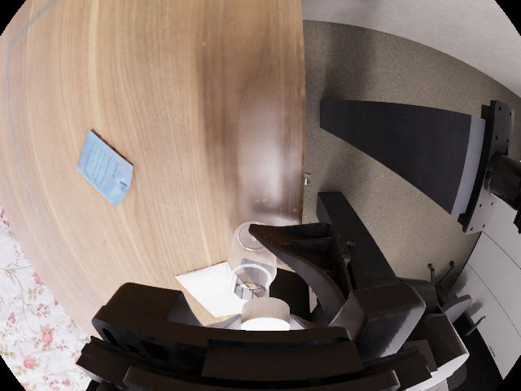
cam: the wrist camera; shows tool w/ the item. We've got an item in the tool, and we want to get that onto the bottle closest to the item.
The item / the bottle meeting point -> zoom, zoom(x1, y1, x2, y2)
zoom(200, 240, 310, 350)
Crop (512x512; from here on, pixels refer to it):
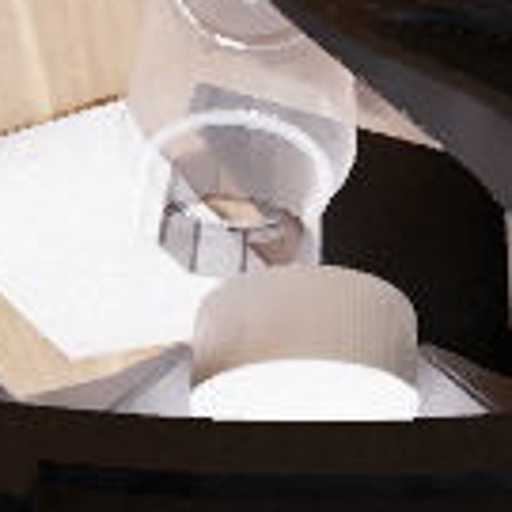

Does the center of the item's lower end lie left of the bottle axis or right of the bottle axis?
right

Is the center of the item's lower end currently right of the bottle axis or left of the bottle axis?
right

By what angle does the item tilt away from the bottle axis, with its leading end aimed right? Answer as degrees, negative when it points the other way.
-1

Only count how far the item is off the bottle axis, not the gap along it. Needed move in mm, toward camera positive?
4 mm

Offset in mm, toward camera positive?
-4 mm

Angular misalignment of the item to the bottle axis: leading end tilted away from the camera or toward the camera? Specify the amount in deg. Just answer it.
toward, 2°
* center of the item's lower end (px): [304, 324]
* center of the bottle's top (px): [228, 241]
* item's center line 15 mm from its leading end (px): [304, 400]
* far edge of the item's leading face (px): [298, 375]
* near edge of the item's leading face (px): [312, 263]
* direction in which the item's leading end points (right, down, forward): [0.02, -0.45, 0.89]
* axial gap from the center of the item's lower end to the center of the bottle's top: 14 mm
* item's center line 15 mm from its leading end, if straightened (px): [302, 399]
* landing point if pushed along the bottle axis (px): [306, 259]
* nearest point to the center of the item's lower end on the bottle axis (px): [222, 306]
